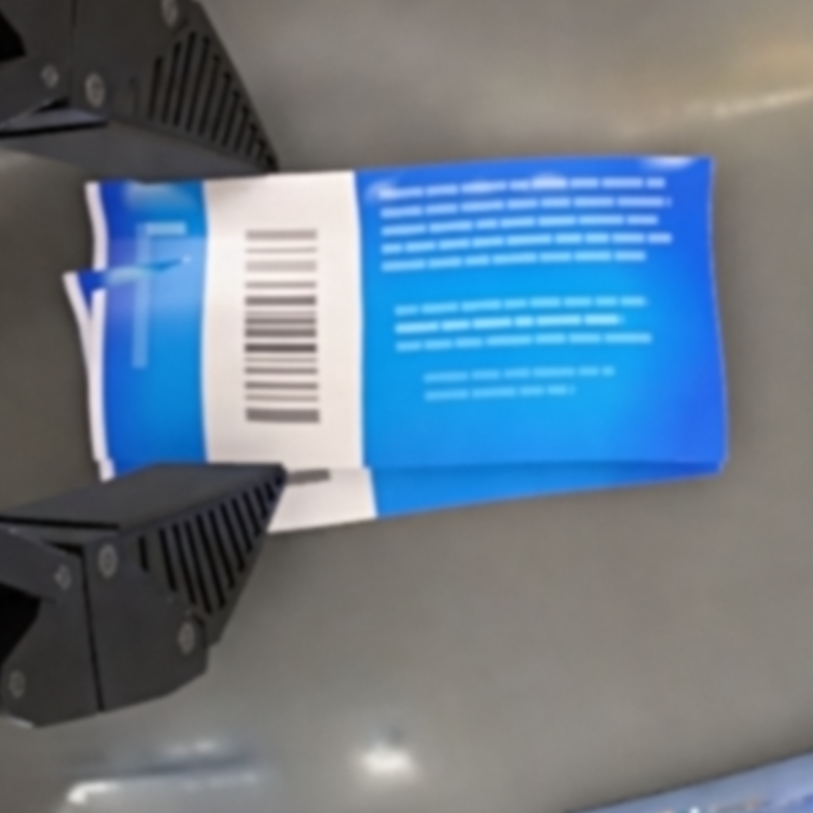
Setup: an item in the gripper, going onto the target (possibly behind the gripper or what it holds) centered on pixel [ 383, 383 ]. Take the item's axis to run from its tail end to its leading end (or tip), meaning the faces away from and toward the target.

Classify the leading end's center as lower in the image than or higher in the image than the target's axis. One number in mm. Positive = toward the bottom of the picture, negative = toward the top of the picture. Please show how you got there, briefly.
Leading end at x=384, y=336, target at x=383, y=383
Gap along the axis ≈ 4.3 mm
Pushed straight on, it lands at x=387, y=335
Its miss has a component of 48.0 px toward the top of the picture
Scale that way ≈ 5.16 px/mm
Offset = 48.0 / 5.16 = 9.3 mm
Answer: -9.3
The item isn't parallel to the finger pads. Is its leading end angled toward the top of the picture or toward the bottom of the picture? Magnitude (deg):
1° up
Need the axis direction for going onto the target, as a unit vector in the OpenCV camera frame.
[-0.05, 0.00, 1.00]
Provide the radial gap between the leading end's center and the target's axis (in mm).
9.4
